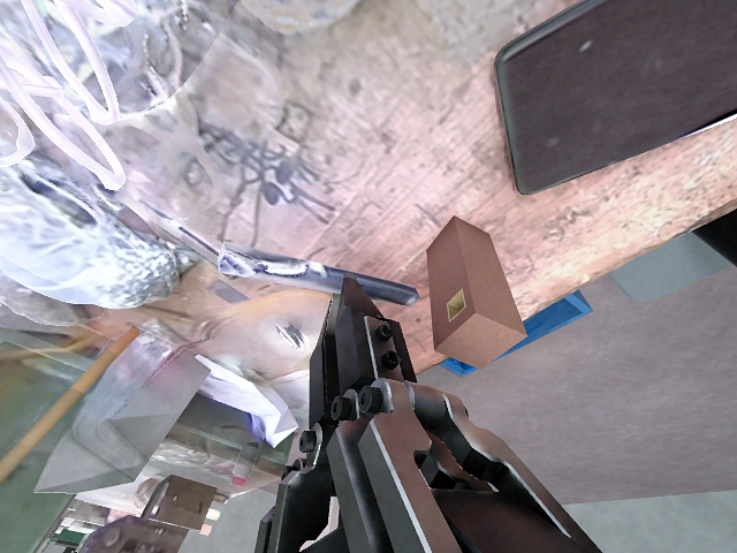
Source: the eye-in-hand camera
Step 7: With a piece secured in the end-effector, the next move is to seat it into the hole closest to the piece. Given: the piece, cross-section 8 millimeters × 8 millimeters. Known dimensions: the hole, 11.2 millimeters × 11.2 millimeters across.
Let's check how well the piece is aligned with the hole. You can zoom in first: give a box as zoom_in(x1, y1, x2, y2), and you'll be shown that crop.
zoom_in(350, 180, 510, 340)
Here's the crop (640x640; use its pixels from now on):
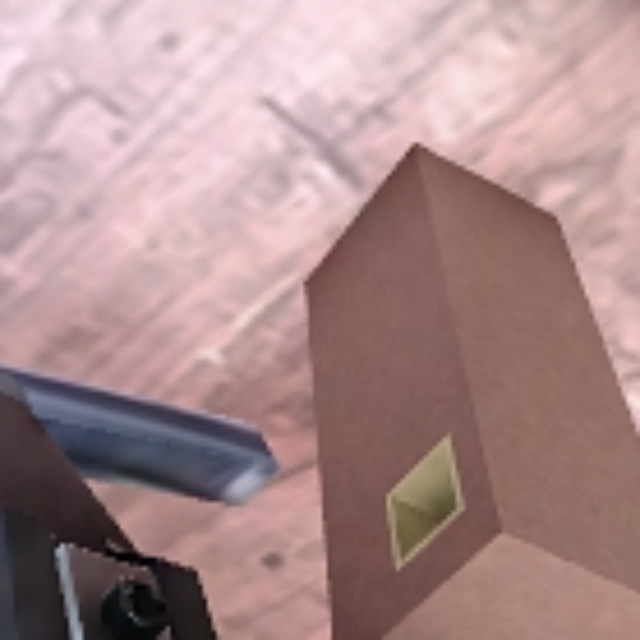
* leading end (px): [250, 465]
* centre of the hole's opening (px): [422, 502]
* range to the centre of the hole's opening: 15.6 cm
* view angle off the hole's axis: 61°
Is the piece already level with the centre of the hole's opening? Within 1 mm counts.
no
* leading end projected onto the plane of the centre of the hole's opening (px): [352, 510]
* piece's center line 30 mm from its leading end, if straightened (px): [48, 376]
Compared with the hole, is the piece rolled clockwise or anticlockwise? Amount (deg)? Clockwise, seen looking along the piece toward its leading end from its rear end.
Unclear from this view: probably between 15° clockwise and 18° anticlockwise. A closer look or another angle would help.
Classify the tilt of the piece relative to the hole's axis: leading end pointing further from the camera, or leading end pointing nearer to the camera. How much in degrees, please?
further, 24°
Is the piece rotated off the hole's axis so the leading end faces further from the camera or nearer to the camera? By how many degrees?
further, 24°
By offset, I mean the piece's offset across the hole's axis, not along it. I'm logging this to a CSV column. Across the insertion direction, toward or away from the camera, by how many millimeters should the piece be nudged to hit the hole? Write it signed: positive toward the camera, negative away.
16.1
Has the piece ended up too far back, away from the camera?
Yes
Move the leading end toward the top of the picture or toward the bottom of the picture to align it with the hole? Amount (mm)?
up, 4.7 mm
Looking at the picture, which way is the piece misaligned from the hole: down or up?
Down
